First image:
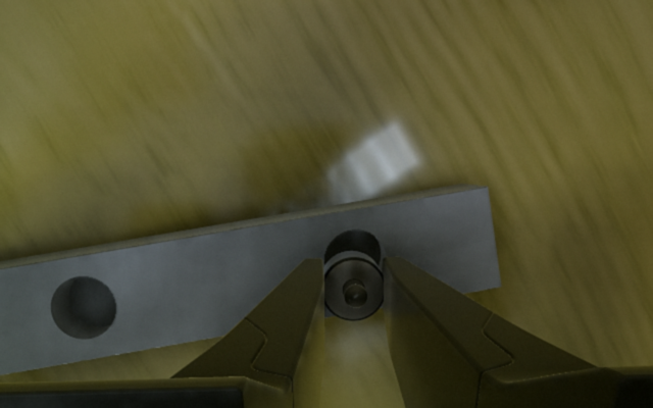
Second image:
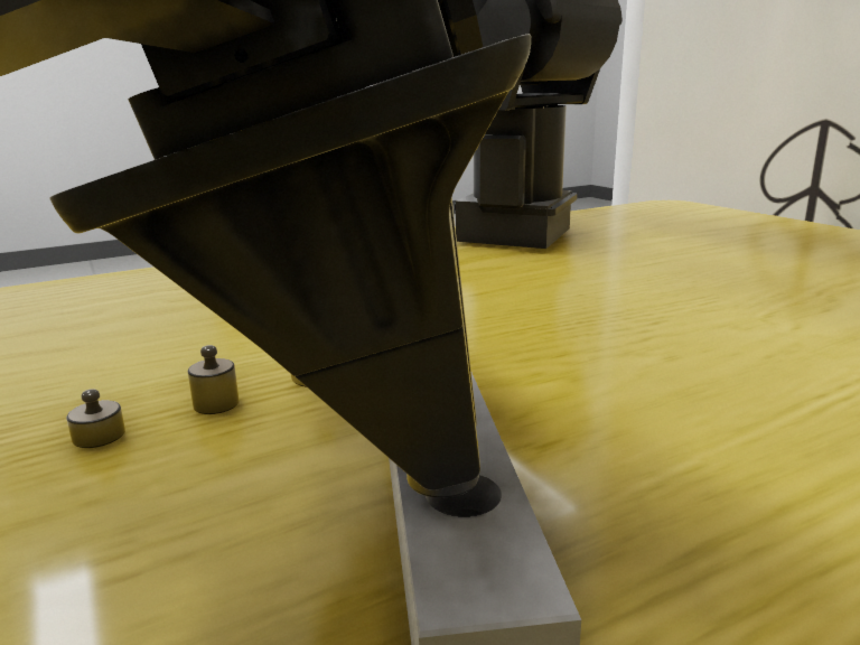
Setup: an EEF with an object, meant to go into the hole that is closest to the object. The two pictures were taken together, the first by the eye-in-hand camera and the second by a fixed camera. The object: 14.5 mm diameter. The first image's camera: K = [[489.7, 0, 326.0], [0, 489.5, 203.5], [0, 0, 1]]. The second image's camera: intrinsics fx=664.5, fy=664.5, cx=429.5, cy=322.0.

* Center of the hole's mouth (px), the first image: (355, 261)
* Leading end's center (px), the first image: (350, 280)
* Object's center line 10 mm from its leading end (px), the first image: (354, 291)
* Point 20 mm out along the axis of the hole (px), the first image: (366, 279)
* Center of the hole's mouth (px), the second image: (463, 493)
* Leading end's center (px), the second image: (443, 478)
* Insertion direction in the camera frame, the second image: [0.02, 0.94, 0.34]
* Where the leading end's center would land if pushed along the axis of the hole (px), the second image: (443, 489)
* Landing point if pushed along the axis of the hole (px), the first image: (349, 277)
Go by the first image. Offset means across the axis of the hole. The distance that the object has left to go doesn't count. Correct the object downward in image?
No
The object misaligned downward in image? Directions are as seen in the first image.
Yes
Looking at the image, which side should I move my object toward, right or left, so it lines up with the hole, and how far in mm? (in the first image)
Right, 1.4 mm
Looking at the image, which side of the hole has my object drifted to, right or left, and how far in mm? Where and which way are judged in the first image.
Left, 1.4 mm
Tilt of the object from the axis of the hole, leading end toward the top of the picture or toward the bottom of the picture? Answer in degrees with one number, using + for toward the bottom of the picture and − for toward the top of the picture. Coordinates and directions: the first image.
-1
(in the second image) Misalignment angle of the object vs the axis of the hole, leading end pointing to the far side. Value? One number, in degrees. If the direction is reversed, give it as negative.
-1
